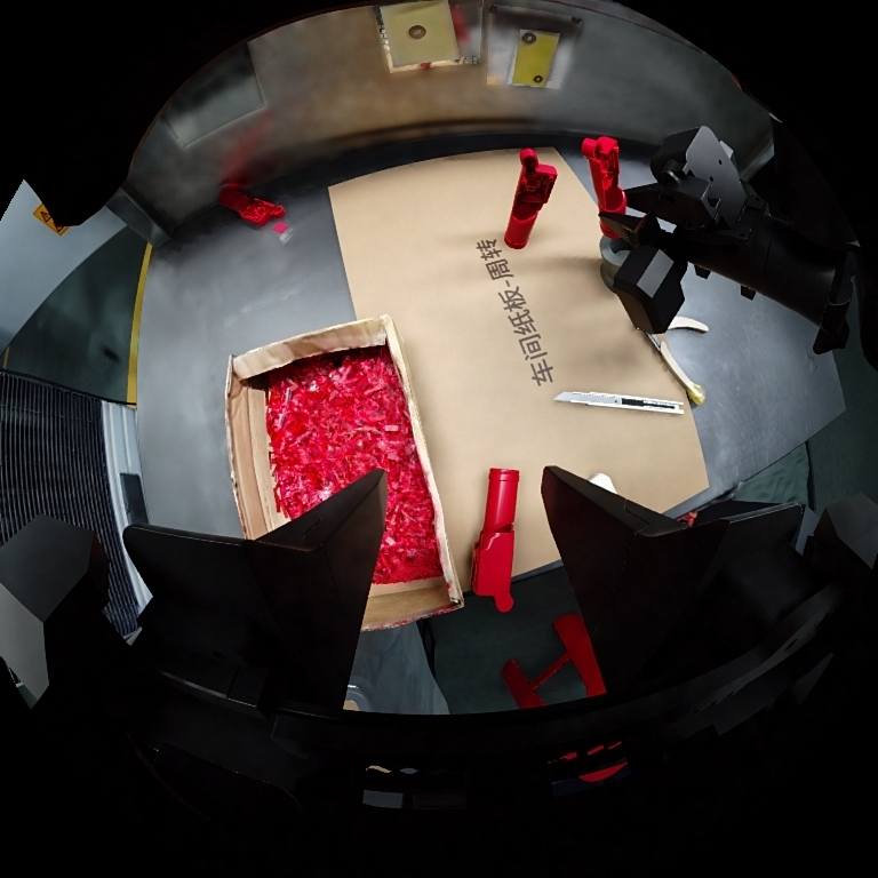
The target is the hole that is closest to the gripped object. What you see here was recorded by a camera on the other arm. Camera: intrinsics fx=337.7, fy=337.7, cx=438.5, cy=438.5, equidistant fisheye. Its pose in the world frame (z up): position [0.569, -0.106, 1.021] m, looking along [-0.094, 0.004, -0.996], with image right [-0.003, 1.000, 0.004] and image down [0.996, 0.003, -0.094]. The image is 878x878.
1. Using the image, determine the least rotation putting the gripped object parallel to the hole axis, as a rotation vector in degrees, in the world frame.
[5, -4, -2]

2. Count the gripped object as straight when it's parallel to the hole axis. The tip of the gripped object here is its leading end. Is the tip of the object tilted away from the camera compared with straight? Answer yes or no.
yes

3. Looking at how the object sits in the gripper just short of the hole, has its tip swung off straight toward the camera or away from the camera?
Its tip has swung 4.1° away from the camera.

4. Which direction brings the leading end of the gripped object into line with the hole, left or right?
right

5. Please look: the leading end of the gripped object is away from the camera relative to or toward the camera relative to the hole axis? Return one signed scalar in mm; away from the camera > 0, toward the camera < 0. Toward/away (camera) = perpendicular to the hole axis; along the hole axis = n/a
+11.7

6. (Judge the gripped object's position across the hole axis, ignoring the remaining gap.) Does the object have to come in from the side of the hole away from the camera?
Yes

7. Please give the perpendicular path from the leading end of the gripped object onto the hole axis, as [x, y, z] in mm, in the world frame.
[12.3, 5.3, 3.4]

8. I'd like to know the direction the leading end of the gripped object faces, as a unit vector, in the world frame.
[-0.08, 0.46, -0.88]

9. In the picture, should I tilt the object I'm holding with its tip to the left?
No

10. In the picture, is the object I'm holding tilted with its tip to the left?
Yes
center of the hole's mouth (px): [623, 245]
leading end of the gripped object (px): [613, 228]
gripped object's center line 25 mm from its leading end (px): [612, 214]
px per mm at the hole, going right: 0.9
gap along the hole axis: 14.3 mm
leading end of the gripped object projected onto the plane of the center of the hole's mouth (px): [614, 236]
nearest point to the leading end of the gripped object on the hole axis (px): [622, 237]
